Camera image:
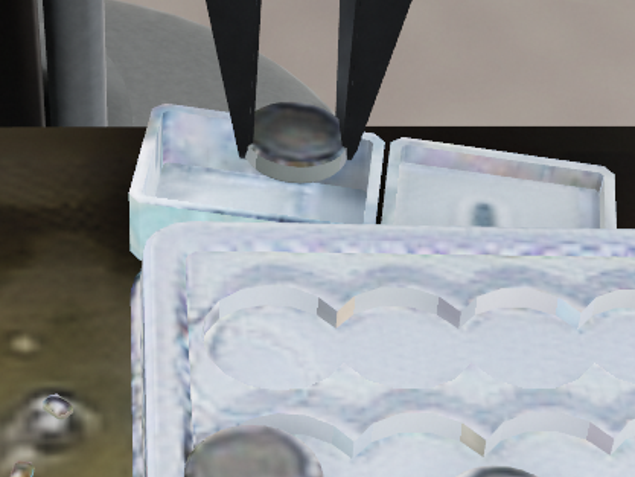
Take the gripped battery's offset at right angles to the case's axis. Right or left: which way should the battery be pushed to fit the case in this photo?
It should be pushed to the left.
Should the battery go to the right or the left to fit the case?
It should go to the left.
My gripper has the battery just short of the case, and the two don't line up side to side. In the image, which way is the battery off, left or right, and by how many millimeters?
Right, 3.6 mm
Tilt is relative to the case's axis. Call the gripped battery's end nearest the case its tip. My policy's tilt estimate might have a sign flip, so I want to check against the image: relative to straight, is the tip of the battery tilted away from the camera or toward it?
The tip is tilted toward the camera.
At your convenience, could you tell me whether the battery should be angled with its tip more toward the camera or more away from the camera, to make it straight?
Away
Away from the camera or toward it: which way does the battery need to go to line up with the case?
away
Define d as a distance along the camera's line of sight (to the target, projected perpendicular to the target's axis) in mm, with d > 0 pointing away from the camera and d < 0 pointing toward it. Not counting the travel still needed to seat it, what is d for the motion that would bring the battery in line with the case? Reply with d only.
4.6
